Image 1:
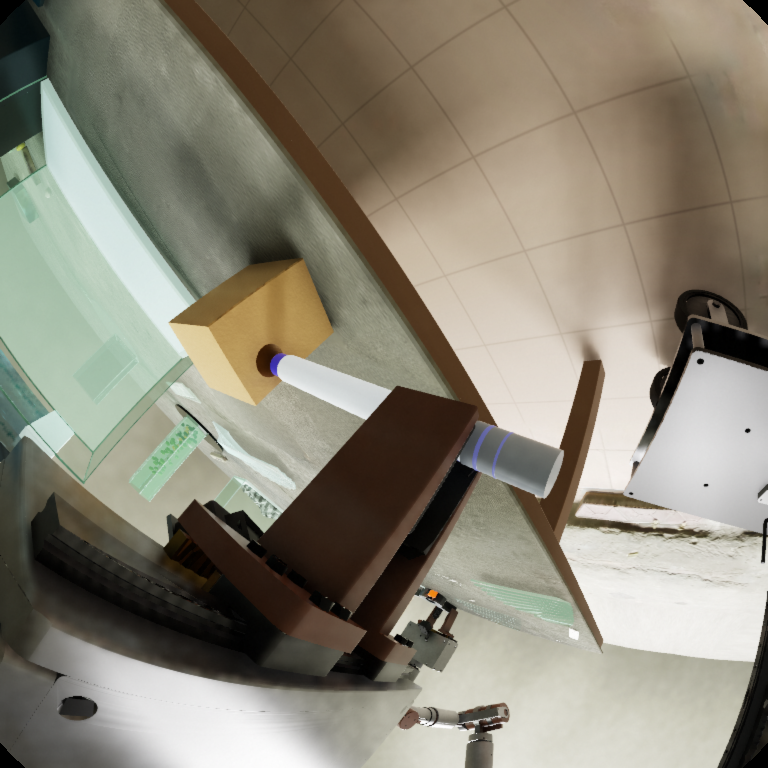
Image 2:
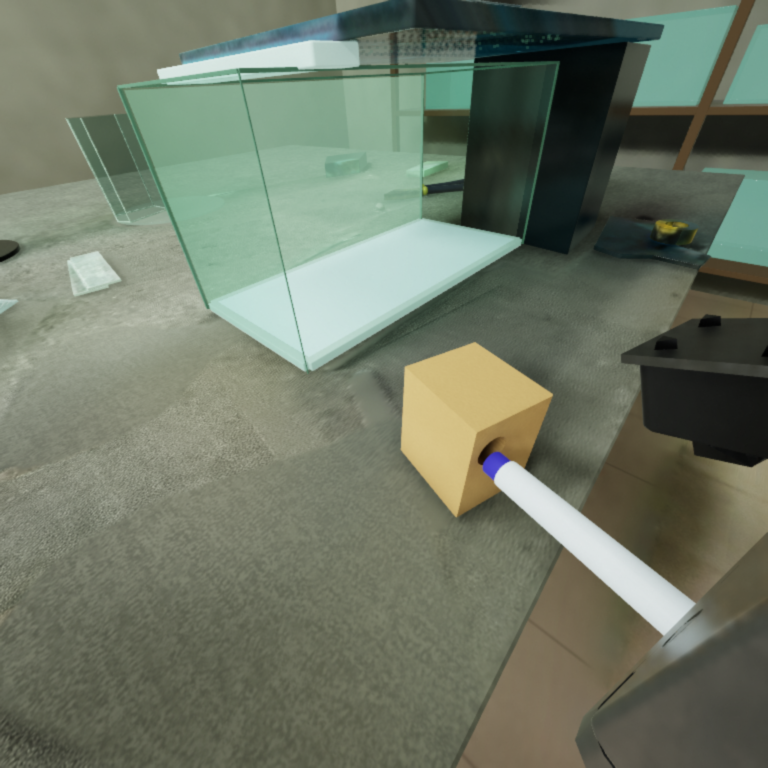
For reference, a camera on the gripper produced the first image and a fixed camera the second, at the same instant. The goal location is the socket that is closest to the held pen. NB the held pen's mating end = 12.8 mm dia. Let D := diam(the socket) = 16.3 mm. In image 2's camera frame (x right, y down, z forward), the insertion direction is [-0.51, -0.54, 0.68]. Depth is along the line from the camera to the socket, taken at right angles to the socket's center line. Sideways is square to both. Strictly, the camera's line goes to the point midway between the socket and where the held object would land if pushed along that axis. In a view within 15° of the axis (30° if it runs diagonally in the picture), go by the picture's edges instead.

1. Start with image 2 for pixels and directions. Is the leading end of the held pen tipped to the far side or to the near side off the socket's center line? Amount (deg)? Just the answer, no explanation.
Far side, 6°
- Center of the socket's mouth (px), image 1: (270, 360)
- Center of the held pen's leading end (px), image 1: (279, 364)
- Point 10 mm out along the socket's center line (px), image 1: (282, 363)
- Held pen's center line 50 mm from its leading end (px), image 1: (348, 393)
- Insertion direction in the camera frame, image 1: [-0.79, -0.17, 0.58]
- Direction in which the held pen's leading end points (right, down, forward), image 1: [-0.73, -0.25, 0.63]
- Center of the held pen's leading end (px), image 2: (491, 461)
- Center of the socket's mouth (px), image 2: (491, 451)
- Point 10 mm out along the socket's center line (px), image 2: (508, 466)
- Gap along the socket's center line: 3.5 mm
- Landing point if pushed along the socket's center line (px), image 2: (485, 456)
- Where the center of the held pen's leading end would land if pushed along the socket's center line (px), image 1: (275, 363)
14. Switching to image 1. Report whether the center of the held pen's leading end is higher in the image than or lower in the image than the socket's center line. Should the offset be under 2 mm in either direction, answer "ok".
ok
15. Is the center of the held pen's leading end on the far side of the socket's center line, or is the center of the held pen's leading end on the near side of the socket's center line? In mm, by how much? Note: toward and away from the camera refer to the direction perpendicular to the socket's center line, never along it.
Far side, 3.4 mm
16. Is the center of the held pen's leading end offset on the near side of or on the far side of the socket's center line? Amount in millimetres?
Far side, 3.4 mm
